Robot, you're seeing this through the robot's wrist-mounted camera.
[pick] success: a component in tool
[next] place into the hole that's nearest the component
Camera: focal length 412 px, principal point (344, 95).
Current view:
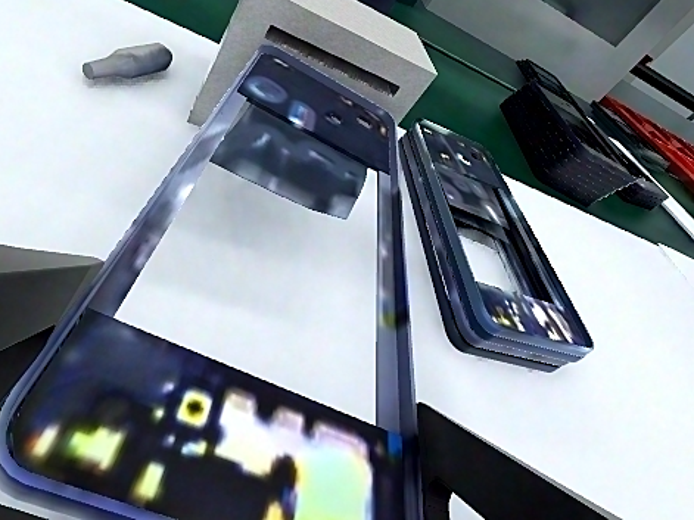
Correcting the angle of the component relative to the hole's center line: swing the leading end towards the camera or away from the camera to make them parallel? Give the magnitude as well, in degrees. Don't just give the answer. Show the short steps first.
Leading end at (329, 83)
50 mm back along its center line: (315, 138)
If it were straight, that would be at (334, 148)
The difference has a component of 10.6 px towards the camera
At about 1.91 px/mm, that's 10.6 / 1.91 = 5.5 mm
Its rear end leans asin(5.5 / 50) = 6° that way, so its leading end points away from the camera
=> towards, 6°
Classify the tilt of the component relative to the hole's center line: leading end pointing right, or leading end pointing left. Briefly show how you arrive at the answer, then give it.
Leading end at (329, 83)
50 mm back along its center line: (315, 138)
If it were straight, that would be at (334, 148)
The difference has a component of 17.6 px left
At about 2.48 px/mm, that's 17.6 / 2.48 = 7.1 mm
Its rear end leans asin(7.1 / 50) = 8° that way, so its leading end points right
=> right
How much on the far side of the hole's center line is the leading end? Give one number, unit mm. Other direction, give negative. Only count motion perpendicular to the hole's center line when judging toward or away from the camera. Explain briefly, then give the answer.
Leading end at (329, 83), hole at (335, 63)
Gap along the axis ≈ 12.9 mm
Pushed straight in, it lands at (328, 70)
Its miss has a component of 6.3 px away from the camera
Scale that way ≈ 1.64 px/mm
Offset = 6.3 / 1.64 = 3.8 mm
=> 3.8
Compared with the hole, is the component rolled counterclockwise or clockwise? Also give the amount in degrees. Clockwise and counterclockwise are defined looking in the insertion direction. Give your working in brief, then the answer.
Across its leading end, its midline runs from (269, 48) to (385, 116)
Matched to the hole, that would run from (268, 49) to (386, 115)
So it's rolled about 1° clockwise
=> clockwise, 1°
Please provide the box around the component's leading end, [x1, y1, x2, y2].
[266, 43, 389, 120]
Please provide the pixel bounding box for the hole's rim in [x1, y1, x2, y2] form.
[263, 24, 401, 97]
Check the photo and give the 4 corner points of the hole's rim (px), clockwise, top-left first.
(270, 24), (401, 86), (392, 97), (263, 37)
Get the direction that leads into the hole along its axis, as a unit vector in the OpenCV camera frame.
[-0.08, -0.55, 0.83]
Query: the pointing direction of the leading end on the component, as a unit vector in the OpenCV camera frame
[0.07, -0.46, 0.88]
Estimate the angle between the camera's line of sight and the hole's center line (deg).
29°
